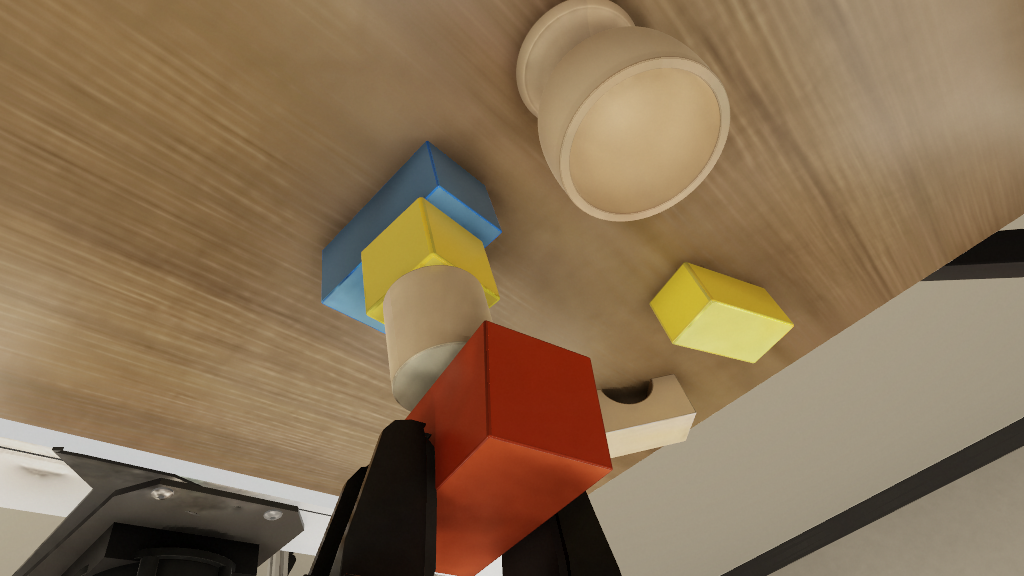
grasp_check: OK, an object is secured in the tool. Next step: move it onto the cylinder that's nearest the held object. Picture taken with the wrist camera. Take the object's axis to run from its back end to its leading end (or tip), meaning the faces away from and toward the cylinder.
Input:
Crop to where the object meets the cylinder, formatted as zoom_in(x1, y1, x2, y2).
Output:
zoom_in(300, 236, 640, 576)
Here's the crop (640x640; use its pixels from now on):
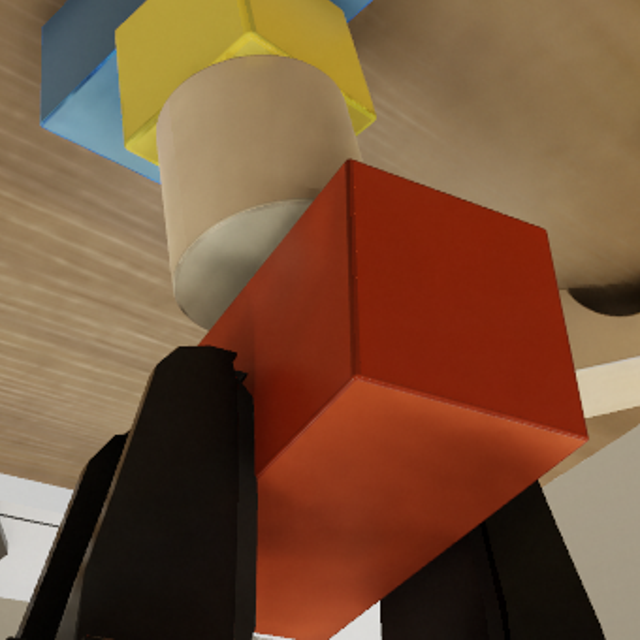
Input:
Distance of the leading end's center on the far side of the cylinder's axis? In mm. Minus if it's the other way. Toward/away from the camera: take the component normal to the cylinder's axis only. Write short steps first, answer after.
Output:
Leading end at (331, 326), cylinder at (283, 275)
Gap along the axis ≈ 6.4 mm
Pushed straight on, it lands at (323, 289)
Its miss has a component of 22.3 px away from the camera
Scale that way ≈ 4.39 px/mm
Offset = 22.3 / 4.39 = 5.1 mm
Answer: 5.1
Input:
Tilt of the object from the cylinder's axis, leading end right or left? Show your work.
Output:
Leading end at (331, 326)
20 mm back along its center line: (335, 462)
If it were straight, that would be at (362, 459)
The difference has a component of 27.3 px left
At about 8.19 px/mm, that's 27.3 / 8.19 = 3.3 mm
Its back end leans asin(3.3 / 20) = 9° that way, so its leading end points right
Answer: Right
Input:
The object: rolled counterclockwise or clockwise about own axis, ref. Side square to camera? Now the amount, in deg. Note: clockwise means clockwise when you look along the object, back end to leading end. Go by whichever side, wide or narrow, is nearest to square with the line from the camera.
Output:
Clockwise, 29°
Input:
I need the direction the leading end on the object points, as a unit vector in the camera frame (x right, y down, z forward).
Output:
[-0.07, -0.68, 0.73]
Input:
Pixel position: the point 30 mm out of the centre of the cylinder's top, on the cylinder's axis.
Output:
(322, 477)
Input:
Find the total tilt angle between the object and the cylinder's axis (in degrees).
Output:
10°
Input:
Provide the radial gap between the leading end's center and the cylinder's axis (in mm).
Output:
7.2 mm
